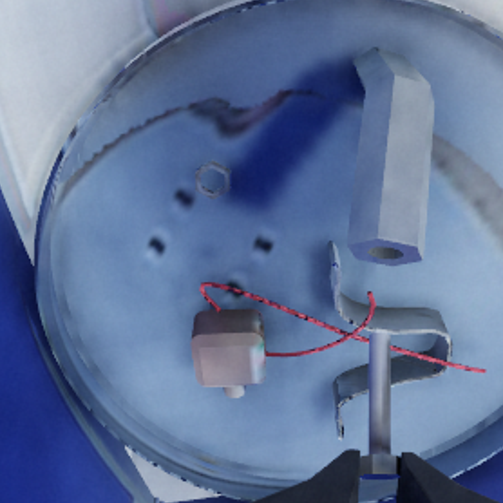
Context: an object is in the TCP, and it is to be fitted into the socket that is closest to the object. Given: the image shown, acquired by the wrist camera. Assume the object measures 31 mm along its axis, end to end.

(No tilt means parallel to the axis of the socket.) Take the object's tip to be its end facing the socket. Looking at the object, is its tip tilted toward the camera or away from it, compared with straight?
away
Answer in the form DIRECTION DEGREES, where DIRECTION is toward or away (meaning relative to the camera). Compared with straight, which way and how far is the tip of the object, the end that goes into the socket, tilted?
away 7
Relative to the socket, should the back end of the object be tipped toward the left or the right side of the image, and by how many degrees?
Toward the left side, 5 degrees
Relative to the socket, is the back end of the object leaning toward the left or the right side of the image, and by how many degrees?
Toward the right side, 5 degrees
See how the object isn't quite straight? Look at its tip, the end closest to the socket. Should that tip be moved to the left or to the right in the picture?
Right
